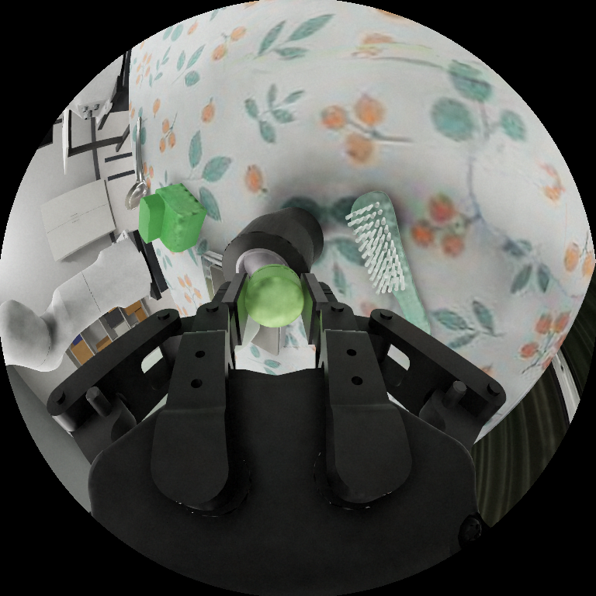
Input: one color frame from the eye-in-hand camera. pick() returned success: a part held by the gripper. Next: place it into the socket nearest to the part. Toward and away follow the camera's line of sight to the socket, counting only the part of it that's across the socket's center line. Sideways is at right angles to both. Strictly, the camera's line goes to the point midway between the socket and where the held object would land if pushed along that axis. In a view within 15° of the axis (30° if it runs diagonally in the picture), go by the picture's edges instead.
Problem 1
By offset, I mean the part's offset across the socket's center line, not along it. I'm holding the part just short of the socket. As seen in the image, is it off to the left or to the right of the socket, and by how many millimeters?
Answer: To the right, 10 mm

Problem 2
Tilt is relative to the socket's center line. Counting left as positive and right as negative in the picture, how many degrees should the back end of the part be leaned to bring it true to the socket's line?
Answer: 9°

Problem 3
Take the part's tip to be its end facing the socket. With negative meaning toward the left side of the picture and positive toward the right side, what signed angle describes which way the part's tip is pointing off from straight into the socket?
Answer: -9°

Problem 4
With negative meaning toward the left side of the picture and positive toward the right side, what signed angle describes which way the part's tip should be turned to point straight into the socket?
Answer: +9°

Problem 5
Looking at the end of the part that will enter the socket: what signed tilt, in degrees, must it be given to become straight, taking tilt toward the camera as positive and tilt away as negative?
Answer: 16°

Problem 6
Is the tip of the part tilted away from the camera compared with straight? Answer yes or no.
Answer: yes

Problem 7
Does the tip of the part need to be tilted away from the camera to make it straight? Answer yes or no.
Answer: no
